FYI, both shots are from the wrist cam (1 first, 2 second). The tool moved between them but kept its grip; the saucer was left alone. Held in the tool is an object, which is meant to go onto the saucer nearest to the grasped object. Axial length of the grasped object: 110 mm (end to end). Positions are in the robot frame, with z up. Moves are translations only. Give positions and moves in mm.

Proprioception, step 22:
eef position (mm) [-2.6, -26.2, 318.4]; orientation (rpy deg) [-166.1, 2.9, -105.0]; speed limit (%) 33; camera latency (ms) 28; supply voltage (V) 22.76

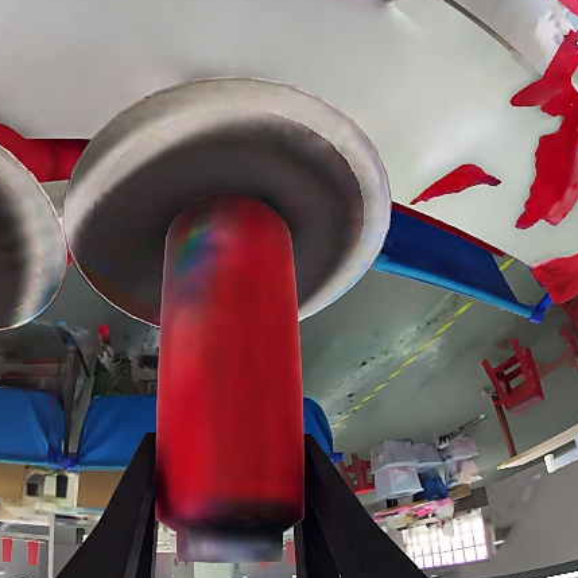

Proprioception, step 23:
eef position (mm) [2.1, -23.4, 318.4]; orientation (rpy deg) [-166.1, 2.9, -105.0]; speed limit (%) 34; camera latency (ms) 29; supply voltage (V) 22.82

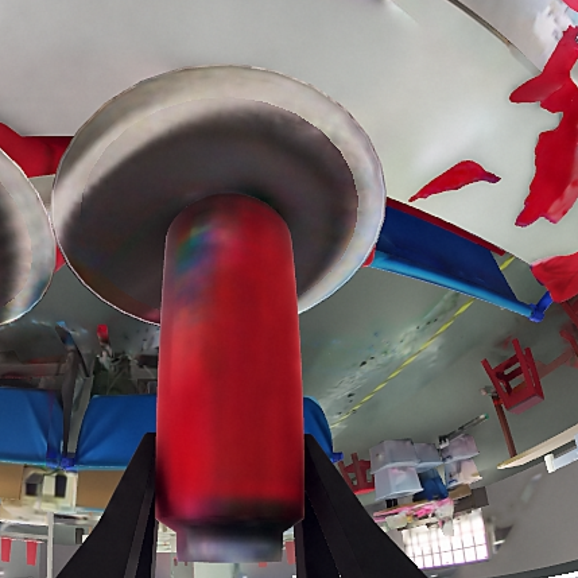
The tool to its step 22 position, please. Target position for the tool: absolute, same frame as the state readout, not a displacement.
[-2.6, -26.2, 318.4]
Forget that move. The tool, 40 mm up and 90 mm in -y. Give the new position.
[2.1, -113.4, 358.4]
